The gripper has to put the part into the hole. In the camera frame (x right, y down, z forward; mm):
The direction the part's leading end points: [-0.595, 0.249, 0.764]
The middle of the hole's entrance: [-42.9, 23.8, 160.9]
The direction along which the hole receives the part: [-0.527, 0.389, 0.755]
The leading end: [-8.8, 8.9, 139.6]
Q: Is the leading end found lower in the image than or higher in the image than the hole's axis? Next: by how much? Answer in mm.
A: 3.4 mm higher
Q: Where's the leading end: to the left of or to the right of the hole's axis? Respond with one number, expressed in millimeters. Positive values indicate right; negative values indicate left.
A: 15.4
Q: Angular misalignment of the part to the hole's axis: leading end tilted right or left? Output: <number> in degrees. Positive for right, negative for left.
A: -5
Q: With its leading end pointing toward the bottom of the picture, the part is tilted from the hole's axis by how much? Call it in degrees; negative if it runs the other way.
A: -7
